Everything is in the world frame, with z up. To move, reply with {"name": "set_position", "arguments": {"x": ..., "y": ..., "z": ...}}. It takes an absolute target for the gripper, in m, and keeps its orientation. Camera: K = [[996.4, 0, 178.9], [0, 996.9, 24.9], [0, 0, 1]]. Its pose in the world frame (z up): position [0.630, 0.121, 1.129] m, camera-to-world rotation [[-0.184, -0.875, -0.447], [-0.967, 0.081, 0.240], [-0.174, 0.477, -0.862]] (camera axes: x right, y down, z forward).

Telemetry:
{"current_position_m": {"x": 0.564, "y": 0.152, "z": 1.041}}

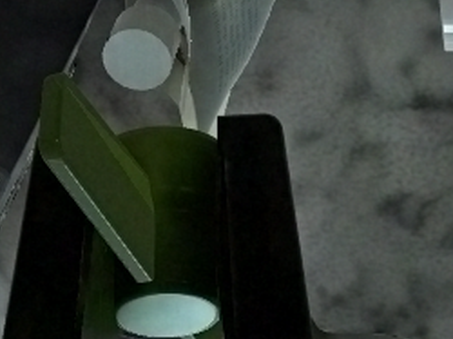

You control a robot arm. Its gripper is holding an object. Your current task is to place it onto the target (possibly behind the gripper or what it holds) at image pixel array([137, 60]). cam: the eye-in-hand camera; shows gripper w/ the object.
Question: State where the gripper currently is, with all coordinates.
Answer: {"x": 0.564, "y": 0.152, "z": 1.041}
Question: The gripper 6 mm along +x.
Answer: {"name": "set_position", "arguments": {"x": 0.570, "y": 0.152, "z": 1.041}}
